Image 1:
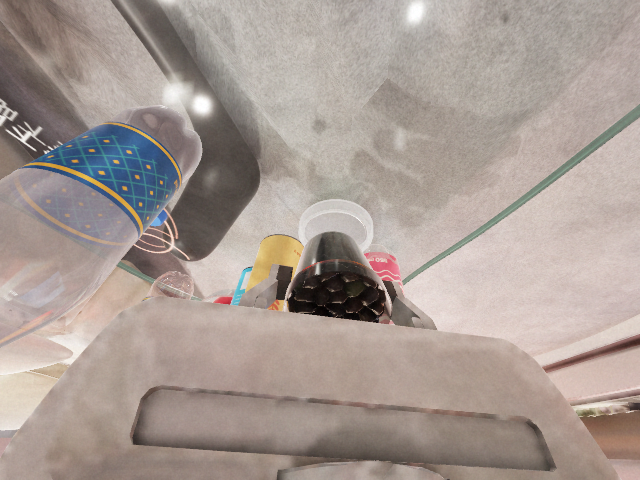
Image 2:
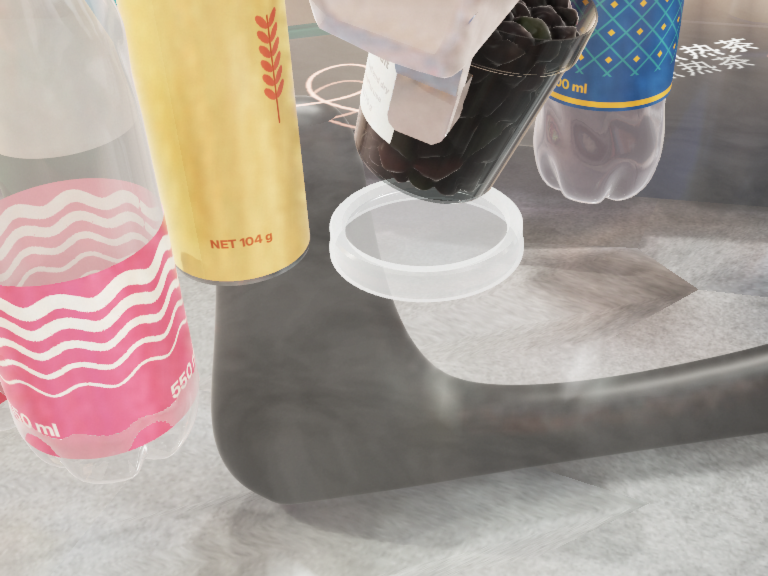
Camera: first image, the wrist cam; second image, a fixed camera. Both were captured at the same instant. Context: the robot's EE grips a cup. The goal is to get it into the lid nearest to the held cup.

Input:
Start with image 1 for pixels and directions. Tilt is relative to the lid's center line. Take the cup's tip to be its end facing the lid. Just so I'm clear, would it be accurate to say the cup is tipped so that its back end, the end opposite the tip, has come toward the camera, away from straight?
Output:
Yes
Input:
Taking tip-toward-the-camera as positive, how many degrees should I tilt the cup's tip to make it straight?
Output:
20 degrees
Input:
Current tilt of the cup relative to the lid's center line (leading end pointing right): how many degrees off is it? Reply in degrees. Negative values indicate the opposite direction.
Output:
-4
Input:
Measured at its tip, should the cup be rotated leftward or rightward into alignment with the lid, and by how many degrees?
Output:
Rightward, 4°
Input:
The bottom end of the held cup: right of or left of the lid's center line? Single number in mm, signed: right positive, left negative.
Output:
-3
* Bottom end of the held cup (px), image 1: (331, 257)
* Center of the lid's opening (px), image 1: (335, 237)
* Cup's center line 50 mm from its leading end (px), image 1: (335, 296)
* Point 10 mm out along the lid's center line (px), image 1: (335, 245)
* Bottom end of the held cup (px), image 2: (424, 156)
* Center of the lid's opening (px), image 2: (425, 219)
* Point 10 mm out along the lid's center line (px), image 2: (425, 194)
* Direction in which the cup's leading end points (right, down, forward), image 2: [-0.28, 0.69, 0.67]
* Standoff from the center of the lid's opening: 23 mm
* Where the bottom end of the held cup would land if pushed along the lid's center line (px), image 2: (425, 215)
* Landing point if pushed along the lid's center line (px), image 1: (332, 237)
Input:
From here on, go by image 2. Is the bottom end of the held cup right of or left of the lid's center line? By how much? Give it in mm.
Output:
0 mm
